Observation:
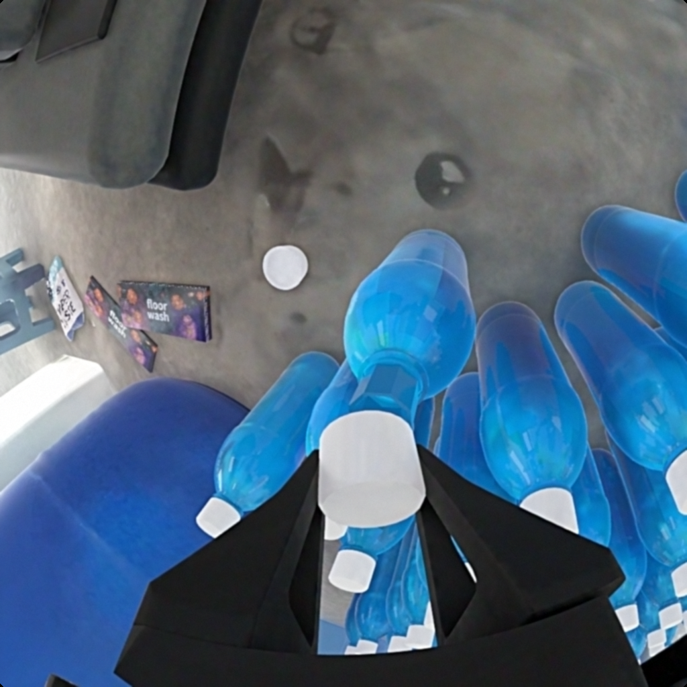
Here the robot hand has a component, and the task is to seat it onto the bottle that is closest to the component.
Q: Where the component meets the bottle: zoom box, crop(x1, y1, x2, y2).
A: crop(240, 320, 470, 550)
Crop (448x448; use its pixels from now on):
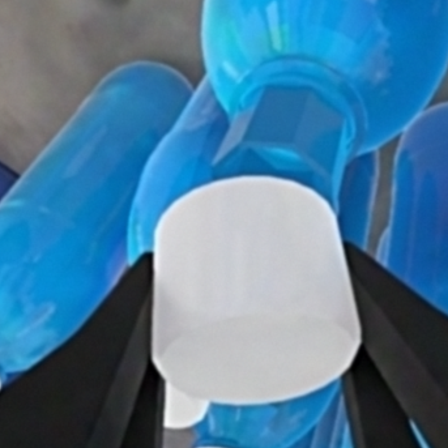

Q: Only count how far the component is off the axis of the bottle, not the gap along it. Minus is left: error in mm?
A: -1 mm

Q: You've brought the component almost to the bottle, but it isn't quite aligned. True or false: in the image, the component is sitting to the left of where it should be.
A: True

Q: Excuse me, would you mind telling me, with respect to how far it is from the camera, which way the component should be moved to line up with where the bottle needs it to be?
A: Farther from the camera

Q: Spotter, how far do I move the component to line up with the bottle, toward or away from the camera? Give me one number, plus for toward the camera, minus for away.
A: -4 mm

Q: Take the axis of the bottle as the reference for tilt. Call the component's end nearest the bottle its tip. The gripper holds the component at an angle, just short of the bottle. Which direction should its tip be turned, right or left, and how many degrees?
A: Right, 20 degrees

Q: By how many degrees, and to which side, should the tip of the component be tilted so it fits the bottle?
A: 20° to the right

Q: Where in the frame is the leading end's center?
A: x=246, y=240

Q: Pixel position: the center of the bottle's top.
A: x=271, y=192

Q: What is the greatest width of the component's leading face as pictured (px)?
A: 182

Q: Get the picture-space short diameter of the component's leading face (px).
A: 114

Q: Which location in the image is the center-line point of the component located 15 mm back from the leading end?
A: x=253, y=314

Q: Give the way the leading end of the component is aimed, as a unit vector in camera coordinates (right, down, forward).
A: [-0.03, -0.55, 0.83]

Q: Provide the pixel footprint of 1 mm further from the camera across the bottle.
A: 3.9

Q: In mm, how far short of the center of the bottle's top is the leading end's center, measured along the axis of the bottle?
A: 18 mm

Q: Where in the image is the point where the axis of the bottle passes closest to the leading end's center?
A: x=248, y=255

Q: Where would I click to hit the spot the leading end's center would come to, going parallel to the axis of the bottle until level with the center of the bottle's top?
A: x=269, y=176
